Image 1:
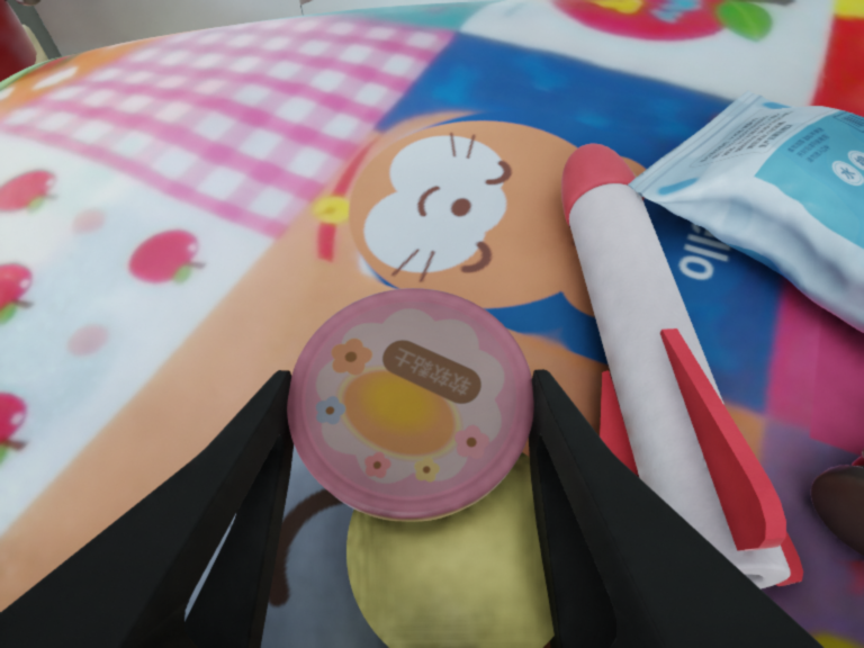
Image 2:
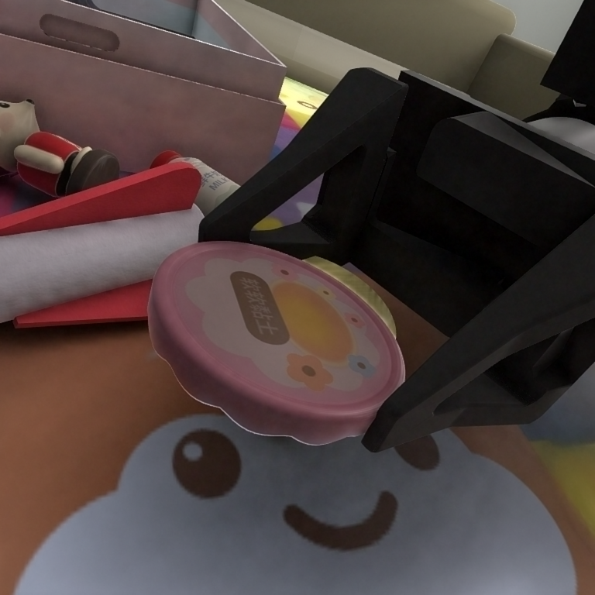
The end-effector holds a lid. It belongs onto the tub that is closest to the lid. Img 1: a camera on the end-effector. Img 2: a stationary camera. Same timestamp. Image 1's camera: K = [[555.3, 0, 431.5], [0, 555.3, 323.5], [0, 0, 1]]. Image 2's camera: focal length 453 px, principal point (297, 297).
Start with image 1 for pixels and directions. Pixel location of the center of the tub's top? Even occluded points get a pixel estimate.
(462, 540)
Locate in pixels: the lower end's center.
(412, 402)
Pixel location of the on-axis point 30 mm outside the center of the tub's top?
(466, 490)
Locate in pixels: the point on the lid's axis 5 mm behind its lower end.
(411, 394)
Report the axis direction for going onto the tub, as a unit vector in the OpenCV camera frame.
[0.02, 0.61, 0.79]
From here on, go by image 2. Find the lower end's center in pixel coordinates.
(274, 340)
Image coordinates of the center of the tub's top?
(315, 301)
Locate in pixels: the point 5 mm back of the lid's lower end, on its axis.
(282, 324)
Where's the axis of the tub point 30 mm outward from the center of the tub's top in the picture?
(357, 213)
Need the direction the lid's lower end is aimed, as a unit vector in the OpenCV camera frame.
[-0.40, 0.78, 0.48]
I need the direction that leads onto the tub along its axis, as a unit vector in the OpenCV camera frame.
[-0.33, 0.75, 0.57]
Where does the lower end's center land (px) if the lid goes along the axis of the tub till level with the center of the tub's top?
(264, 362)
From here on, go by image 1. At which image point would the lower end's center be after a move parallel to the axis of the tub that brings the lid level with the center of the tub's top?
(413, 416)
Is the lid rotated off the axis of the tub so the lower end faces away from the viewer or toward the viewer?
Away
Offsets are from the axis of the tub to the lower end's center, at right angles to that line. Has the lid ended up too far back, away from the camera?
Yes
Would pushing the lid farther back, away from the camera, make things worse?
Yes
